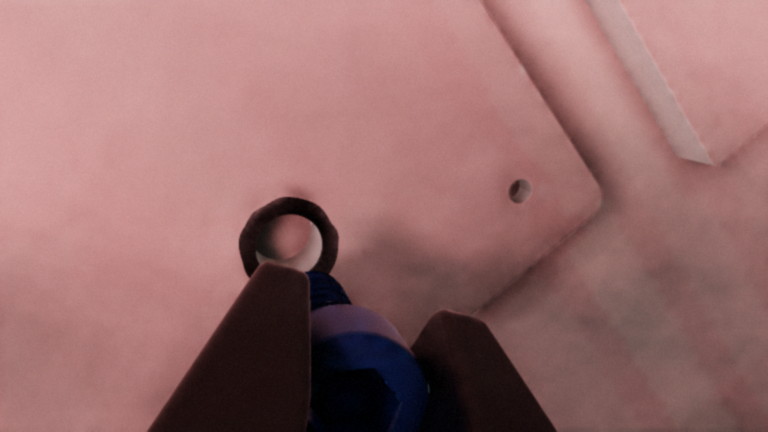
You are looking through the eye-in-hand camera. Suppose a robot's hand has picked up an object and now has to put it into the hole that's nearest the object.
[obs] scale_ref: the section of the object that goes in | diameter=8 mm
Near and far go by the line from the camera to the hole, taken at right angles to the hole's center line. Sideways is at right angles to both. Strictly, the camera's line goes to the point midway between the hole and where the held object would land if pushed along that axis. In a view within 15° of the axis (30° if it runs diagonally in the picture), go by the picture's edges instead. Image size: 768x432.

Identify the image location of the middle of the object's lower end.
[310, 304]
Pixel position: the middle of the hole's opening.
[289, 247]
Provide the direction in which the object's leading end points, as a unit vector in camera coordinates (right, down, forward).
[-0.21, -0.19, 0.96]
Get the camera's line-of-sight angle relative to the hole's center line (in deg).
16.7
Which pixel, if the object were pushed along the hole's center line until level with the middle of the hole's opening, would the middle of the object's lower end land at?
[290, 266]
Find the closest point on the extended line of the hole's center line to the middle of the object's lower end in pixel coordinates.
[308, 282]
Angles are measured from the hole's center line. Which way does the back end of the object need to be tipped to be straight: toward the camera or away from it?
The back end needs to be tipped away from the camera.
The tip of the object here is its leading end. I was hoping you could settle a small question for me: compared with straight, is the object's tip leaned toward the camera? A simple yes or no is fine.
No
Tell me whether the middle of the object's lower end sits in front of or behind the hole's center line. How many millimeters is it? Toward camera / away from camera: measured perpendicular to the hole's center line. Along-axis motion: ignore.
2 mm behind
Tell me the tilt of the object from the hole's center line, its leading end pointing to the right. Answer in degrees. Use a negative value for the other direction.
1.4
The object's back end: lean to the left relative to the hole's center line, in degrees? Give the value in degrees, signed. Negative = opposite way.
1.4
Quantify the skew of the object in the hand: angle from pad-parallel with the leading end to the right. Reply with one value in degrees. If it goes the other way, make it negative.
0.0
